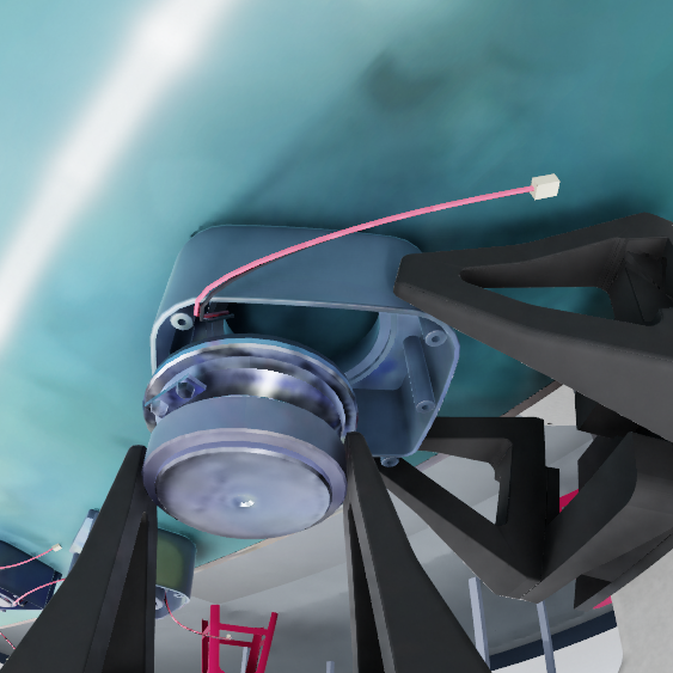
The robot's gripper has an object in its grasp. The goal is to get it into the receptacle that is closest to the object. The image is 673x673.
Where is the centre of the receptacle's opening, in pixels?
[302, 389]
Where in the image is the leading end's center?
[250, 412]
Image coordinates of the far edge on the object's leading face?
[250, 470]
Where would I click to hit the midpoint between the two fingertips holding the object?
[245, 449]
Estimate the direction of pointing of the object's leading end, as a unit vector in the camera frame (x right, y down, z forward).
[0.11, -0.56, 0.82]
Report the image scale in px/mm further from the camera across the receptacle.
2.5
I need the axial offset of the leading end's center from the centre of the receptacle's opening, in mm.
10 mm
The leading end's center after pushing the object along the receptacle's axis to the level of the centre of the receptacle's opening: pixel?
[253, 383]
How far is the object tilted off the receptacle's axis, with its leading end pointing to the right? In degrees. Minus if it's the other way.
-0.6
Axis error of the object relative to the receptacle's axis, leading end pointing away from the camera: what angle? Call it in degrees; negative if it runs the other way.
2.0
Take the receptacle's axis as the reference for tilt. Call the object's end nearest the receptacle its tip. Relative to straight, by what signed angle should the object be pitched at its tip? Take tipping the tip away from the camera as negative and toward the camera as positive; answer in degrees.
+2.0°
